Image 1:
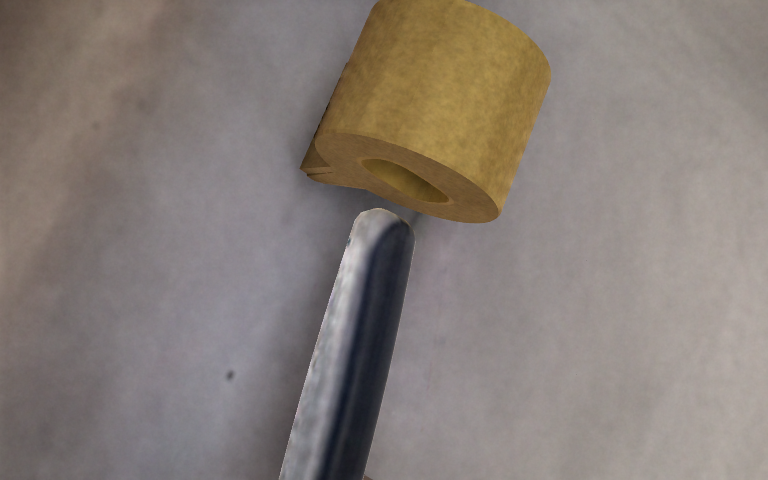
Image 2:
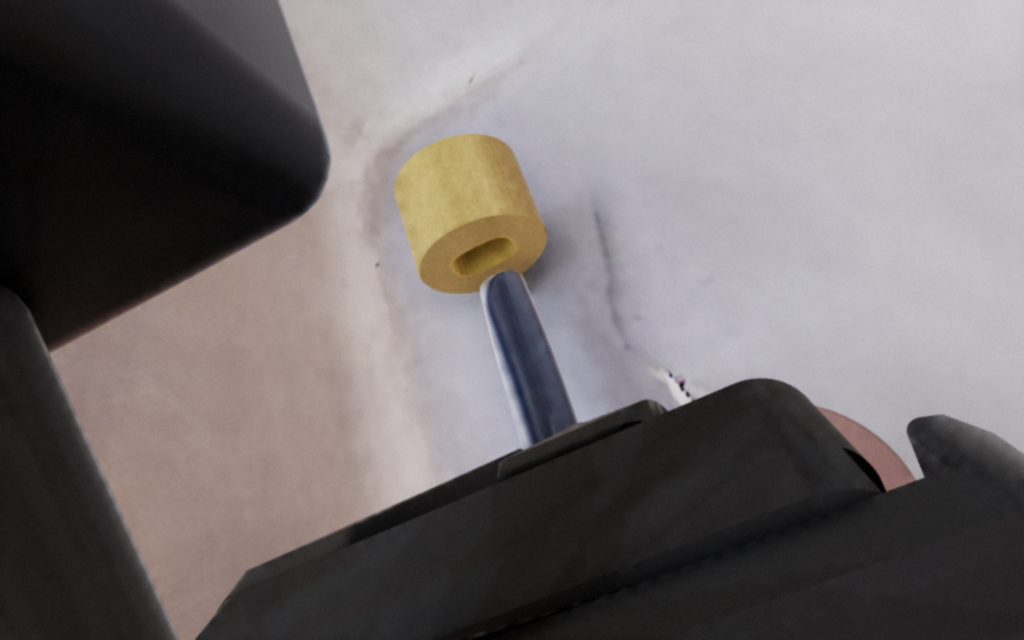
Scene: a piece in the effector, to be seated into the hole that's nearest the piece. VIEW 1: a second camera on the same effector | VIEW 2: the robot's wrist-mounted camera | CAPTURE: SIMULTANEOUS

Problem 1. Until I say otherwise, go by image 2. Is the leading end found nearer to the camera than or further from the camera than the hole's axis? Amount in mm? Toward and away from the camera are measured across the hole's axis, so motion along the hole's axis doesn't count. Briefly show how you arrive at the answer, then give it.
Image 2: leading end at [499, 277], hole at [484, 257]
Image 1: leading end at [389, 214], hole at [405, 181]
Let g be the gap along the axis, d the offset away from image 2's camera, and s the offset to the right in image 2
s ≈ 2.0 mm
In image 2 it looks 6.6 mm out along the axis: 0.85 g + 0.52 d = 6.6
In image 1 it looks -0.3 mm across the axis (right is positive): -0.73 d + 0.69 s = -0.3
Solving: g = 6.4 mm, d = 2.3 mm
So: further, 2.3 mm
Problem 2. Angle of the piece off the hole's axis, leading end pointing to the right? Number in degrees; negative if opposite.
1
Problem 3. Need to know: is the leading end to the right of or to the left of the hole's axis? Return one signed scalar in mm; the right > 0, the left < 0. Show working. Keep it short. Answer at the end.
Leading end at [499, 277], hole at [484, 257]
Gap along the axis ≈ 6.3 mm
Pushed straight in, it lands at [492, 258]
Its miss has a component of 7.2 px to the right
Scale that way ≈ 3.6 px/mm
Offset = 7.2 / 3.6 = 2.0 mm
So: 2.0
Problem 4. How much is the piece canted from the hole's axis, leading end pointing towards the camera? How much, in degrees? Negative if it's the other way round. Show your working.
If it were straight, the piece would be seen about 61° from end-on
It's seen about 50° from end-on
Its rear end leans 61 - 50 = 11° nearer to the camera, so its leading end points further from the camera
So: -11
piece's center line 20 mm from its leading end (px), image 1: [363, 315]
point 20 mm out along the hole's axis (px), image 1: [364, 280]
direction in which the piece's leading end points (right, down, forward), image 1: [0.24, -0.91, 0.33]
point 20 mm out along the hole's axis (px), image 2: [506, 318]
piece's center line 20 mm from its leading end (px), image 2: [517, 333]
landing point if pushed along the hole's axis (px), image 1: [402, 185]
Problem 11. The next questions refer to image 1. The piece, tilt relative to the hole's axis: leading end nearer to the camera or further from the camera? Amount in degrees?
further, 9°
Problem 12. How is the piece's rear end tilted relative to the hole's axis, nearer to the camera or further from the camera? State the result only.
nearer
